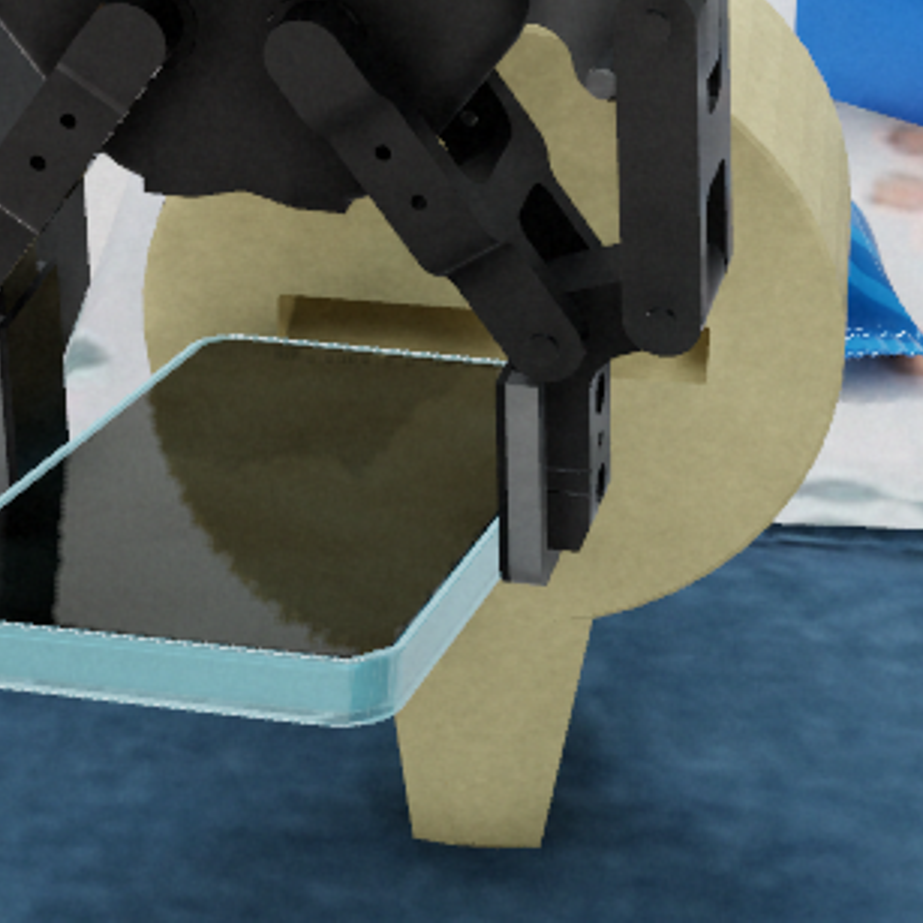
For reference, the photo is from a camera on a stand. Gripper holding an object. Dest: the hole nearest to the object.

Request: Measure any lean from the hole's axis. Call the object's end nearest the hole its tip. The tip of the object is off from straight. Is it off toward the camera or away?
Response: away

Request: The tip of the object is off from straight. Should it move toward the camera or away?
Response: toward

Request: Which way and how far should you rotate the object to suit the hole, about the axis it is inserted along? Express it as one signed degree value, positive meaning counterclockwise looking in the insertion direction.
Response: -2°

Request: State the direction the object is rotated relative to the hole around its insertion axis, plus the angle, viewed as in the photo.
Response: counterclockwise, 2°

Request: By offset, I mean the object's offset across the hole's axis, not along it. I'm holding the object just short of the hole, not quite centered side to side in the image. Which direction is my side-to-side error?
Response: Leftward.

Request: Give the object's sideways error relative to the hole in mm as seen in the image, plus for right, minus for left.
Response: -13.1 mm

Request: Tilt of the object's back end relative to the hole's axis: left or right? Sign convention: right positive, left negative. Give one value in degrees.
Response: -11

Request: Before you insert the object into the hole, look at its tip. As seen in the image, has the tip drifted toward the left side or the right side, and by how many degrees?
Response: The right side, 11 degrees

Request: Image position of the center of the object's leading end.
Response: (410, 377)

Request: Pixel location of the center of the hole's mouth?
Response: (493, 339)

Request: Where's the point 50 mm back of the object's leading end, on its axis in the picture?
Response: (331, 456)

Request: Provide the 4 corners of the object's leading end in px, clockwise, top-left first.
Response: (229, 332), (596, 369), (593, 421), (228, 384)

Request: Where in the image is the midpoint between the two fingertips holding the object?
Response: (280, 540)

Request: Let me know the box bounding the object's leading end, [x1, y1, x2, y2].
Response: [228, 332, 596, 421]

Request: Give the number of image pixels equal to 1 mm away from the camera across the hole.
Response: 4.7

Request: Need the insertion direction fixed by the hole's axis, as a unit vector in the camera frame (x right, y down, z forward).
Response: [0.02, -0.48, 0.88]

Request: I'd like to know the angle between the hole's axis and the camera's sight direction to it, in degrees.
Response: 32°

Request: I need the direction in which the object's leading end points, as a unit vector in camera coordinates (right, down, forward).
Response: [0.15, -0.22, 0.96]

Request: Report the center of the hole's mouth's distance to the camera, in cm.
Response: 66.4 cm

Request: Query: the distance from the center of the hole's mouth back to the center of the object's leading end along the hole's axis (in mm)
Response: 14.2 mm

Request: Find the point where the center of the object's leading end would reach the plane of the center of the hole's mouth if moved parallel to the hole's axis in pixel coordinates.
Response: (420, 336)
